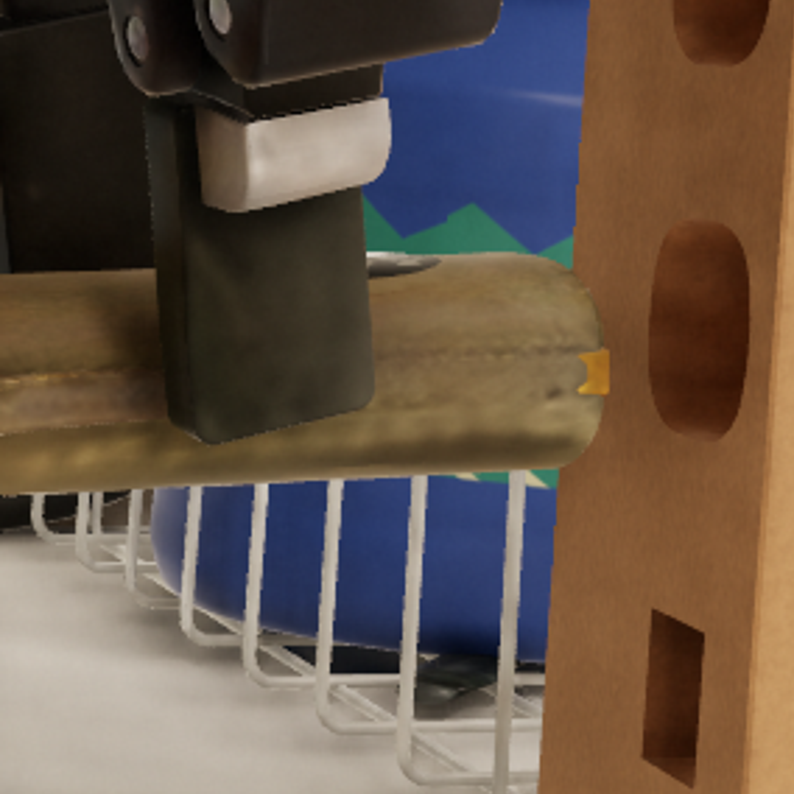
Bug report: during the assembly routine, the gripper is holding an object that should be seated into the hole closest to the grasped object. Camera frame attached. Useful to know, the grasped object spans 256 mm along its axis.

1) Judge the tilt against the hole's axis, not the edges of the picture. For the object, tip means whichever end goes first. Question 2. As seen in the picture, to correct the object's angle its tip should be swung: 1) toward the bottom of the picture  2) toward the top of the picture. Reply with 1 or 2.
1
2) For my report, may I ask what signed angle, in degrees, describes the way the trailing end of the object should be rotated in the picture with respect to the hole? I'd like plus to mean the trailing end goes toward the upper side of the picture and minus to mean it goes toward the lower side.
+4°
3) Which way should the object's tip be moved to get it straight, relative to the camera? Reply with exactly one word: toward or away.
toward
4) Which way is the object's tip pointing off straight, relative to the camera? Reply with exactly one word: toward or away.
away
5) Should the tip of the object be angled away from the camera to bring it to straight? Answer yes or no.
no
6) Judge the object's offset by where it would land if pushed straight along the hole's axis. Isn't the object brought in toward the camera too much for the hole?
No
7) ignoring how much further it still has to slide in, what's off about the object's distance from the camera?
it's too far
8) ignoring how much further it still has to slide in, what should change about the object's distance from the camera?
make it closer
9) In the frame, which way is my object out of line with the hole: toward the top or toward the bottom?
bottom
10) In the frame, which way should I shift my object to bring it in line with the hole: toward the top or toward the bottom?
top
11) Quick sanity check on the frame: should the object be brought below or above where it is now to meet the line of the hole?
Above
